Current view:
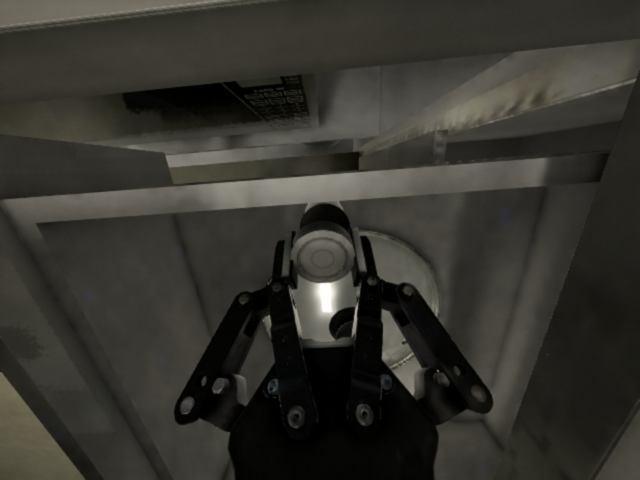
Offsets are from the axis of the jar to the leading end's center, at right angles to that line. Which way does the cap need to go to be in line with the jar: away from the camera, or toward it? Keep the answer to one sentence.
It needs to go toward the camera.
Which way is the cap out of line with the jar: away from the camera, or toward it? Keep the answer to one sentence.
It is out of line away from the camera.
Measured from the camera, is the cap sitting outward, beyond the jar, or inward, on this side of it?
Outward
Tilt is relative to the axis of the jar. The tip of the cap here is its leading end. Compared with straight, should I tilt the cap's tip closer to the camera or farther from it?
Farther from the camera.
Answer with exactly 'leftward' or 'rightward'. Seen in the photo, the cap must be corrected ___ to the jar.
rightward
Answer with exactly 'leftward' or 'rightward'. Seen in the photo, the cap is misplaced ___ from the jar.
leftward
